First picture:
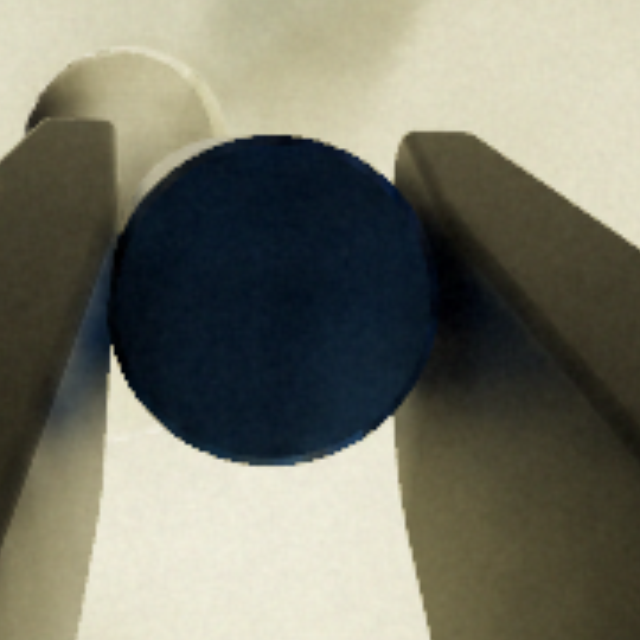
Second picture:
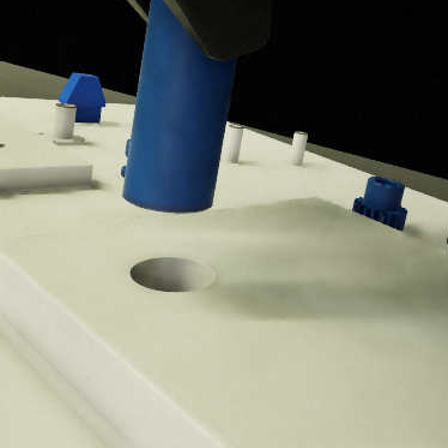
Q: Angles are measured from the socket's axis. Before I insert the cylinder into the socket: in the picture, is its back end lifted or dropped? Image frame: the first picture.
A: Lifted
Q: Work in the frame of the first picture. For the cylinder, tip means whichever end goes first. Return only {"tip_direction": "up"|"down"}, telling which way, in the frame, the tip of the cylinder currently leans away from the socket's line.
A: {"tip_direction": "down"}
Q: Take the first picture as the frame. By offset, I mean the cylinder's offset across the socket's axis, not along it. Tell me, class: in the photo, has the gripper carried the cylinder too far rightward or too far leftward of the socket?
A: It has carried it too far rightward.
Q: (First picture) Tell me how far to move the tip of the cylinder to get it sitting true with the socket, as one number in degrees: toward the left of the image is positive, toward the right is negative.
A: 3.0°
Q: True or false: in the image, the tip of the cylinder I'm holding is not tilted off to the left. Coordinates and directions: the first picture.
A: True
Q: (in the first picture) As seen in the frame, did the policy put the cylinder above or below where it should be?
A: Below
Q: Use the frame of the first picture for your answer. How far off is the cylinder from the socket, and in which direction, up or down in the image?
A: 6 mm down
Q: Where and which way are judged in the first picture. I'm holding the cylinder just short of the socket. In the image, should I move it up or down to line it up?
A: up
